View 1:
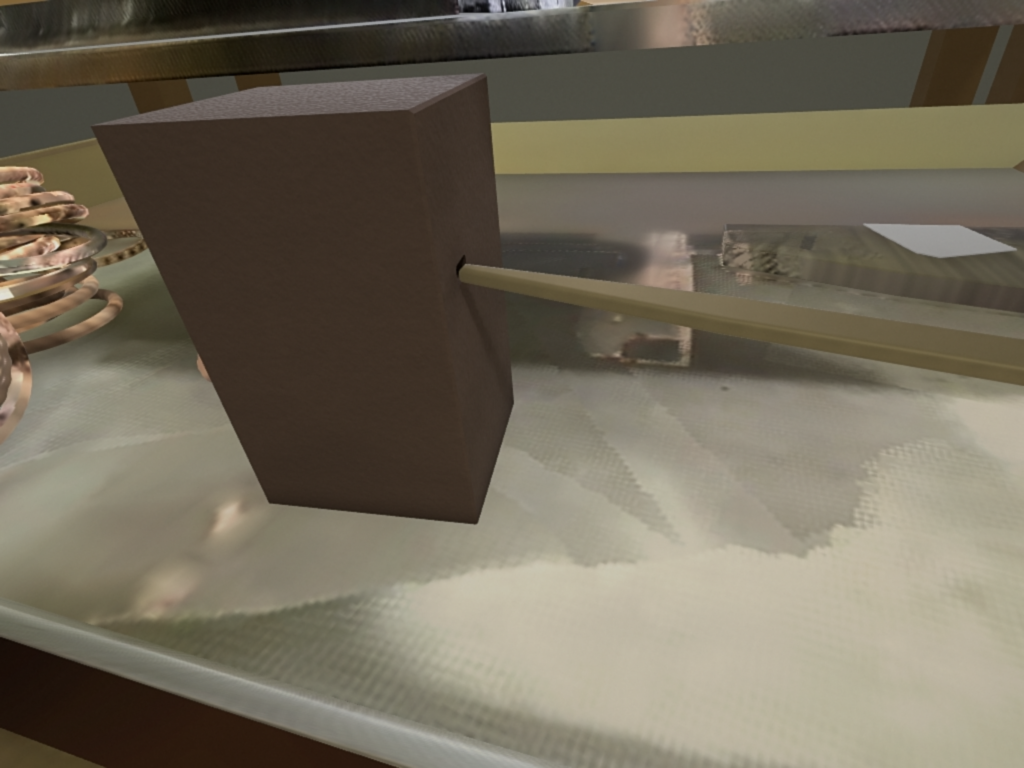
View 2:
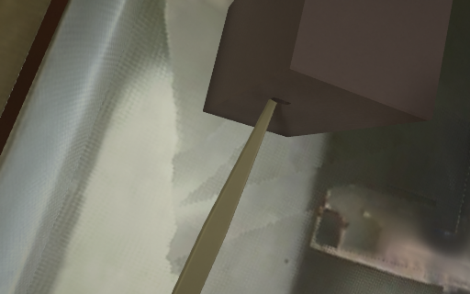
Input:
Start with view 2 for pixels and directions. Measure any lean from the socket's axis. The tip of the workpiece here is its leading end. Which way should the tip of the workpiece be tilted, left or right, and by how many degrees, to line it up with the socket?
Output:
Left, 11 degrees

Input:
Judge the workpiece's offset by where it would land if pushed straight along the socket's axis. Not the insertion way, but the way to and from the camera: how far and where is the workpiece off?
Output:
1.7 mm too close to the camera

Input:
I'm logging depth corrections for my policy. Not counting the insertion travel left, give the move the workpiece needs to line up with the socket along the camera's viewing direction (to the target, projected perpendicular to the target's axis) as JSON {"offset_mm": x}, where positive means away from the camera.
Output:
{"offset_mm": 1.7}

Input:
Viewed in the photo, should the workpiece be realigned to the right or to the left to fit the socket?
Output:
Right
